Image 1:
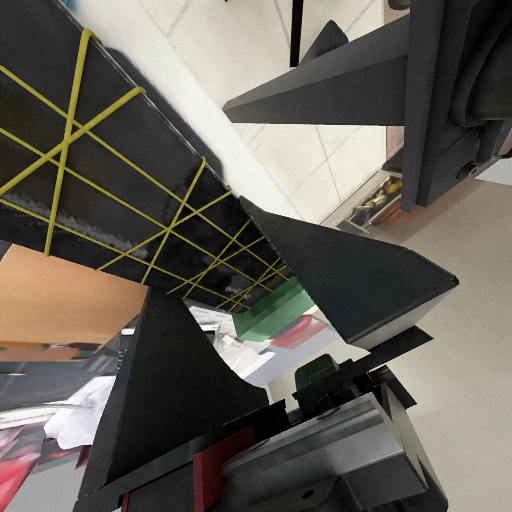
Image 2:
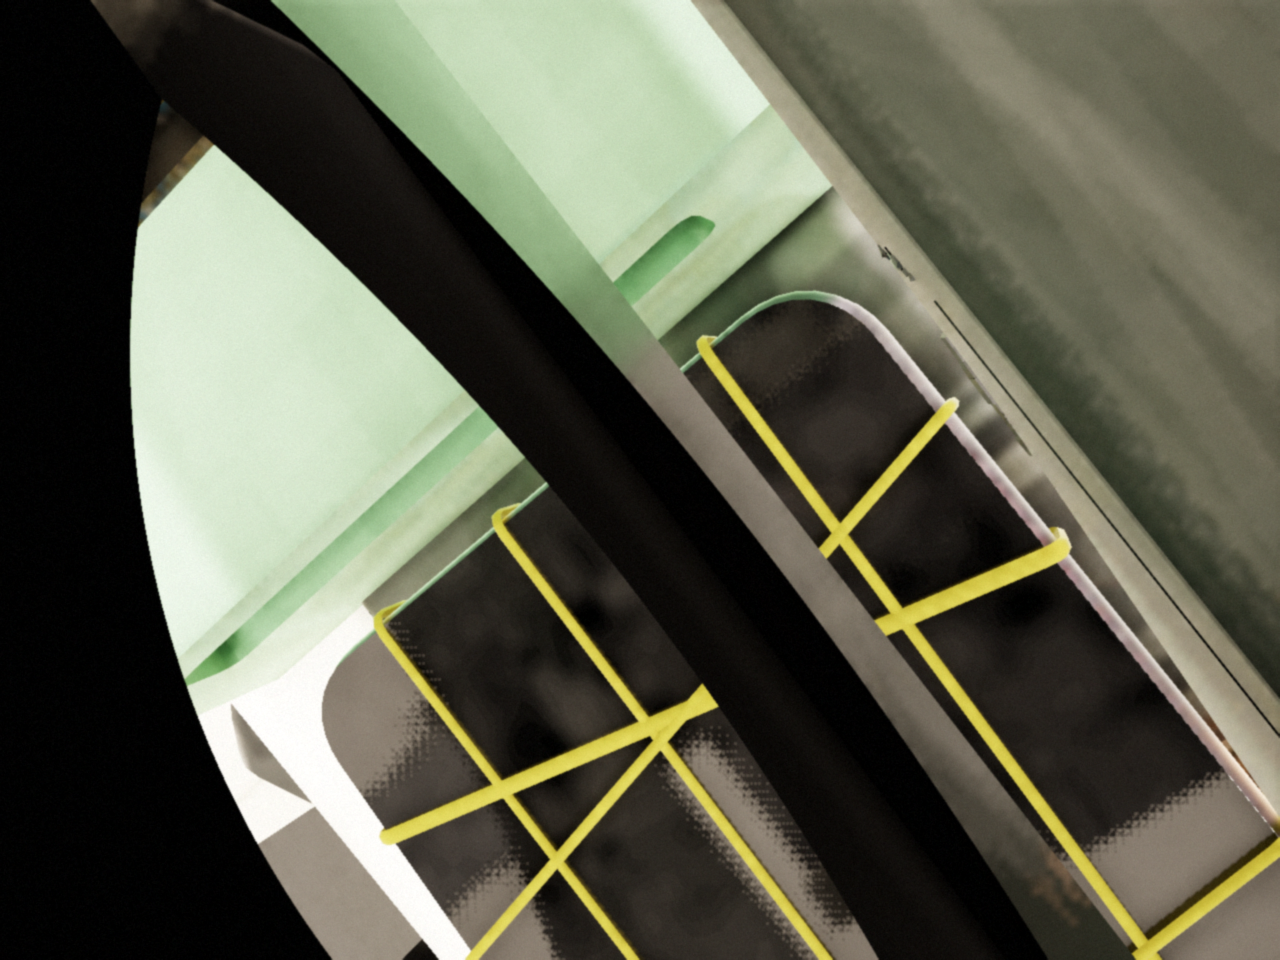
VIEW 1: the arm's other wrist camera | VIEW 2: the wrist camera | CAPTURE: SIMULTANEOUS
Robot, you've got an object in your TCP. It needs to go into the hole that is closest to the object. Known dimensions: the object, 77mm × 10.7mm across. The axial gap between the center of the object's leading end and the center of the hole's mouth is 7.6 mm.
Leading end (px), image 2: (533, 484)
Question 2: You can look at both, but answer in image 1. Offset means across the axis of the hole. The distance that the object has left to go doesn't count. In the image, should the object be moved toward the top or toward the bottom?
Top
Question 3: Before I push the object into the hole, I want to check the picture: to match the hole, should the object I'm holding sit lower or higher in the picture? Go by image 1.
higher
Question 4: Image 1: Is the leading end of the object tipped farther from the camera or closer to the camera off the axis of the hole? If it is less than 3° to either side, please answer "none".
none
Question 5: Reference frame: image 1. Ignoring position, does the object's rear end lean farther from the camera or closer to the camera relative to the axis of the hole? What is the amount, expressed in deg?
0°
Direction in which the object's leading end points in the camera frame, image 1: [0.57, 0.46, 0.68]
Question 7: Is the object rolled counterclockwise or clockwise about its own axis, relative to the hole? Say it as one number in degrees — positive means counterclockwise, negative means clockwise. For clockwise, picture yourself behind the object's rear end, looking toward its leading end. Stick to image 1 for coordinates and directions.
-1
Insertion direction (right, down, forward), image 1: [0.58, 0.46, 0.68]
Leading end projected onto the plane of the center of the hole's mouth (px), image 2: (490, 427)
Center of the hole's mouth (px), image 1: (279, 291)
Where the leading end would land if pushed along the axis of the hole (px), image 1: (272, 293)
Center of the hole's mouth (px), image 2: (427, 473)
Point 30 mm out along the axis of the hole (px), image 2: (602, 705)
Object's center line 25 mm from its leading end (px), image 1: (253, 281)
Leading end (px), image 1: (268, 290)
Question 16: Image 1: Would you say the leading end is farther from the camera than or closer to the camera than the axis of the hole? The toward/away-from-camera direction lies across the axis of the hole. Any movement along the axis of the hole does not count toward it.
Farther
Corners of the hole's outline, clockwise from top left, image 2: (167, 694), (689, 211), (721, 225), (235, 666)
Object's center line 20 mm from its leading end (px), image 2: (649, 638)
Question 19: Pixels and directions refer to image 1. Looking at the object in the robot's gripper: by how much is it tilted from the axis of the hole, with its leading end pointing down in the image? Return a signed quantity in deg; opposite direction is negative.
0
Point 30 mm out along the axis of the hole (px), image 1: (263, 281)
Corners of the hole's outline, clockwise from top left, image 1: (248, 309), (308, 262), (316, 271), (252, 319)
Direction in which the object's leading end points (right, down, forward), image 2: [-0.60, -0.79, 0.11]
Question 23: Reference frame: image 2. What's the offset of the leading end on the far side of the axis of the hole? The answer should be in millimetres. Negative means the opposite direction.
0
